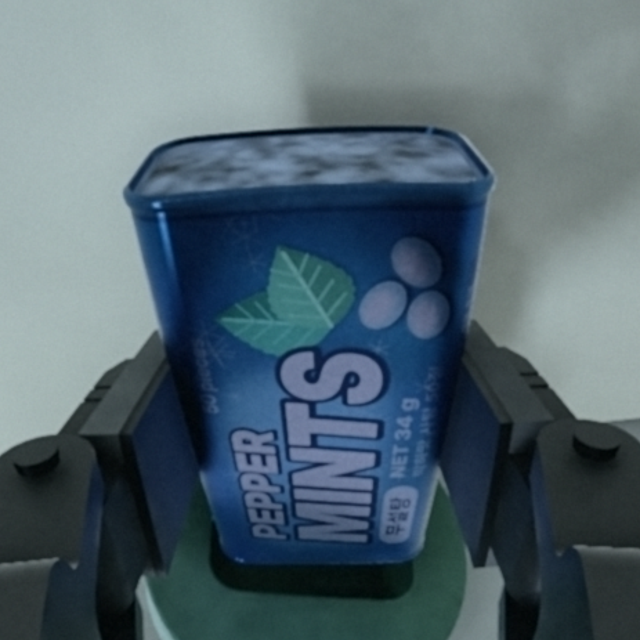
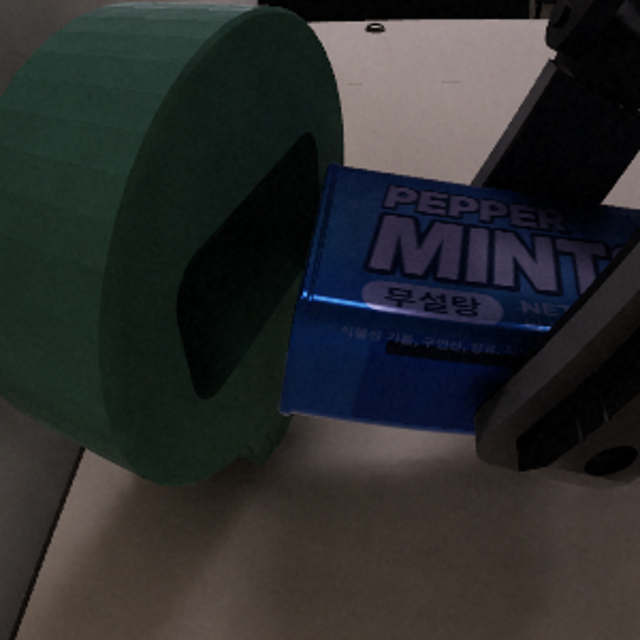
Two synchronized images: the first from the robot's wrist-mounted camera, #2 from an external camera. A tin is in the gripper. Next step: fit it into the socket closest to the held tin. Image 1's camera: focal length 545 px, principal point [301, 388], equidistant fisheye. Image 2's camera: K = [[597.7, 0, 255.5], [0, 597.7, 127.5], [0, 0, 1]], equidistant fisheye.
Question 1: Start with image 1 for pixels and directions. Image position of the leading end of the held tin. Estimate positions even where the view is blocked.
[321, 518]

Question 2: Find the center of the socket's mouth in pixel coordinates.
[315, 539]

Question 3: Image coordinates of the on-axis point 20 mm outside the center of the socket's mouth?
[340, 502]

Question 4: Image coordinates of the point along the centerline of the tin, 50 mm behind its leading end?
[320, 330]

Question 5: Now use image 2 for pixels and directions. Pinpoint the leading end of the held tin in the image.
[306, 276]

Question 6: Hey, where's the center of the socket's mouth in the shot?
[264, 256]

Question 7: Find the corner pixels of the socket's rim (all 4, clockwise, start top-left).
[316, 118], [320, 240], [200, 417], [168, 282]

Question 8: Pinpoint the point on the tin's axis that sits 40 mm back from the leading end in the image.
[552, 311]

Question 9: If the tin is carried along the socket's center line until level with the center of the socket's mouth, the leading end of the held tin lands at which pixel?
[266, 267]

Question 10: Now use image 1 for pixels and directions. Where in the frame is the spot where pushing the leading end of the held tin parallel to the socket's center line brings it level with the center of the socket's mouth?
[313, 530]

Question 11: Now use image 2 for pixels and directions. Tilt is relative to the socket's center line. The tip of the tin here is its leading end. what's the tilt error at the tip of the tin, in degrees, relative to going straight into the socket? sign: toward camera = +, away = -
+16°

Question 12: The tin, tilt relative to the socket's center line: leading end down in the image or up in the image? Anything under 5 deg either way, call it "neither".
neither

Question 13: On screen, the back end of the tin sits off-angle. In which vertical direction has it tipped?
Up

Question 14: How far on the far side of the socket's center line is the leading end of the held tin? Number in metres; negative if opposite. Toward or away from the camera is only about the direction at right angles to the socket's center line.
0.0018

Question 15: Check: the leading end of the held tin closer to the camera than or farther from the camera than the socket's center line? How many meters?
Farther, 0.0018 m
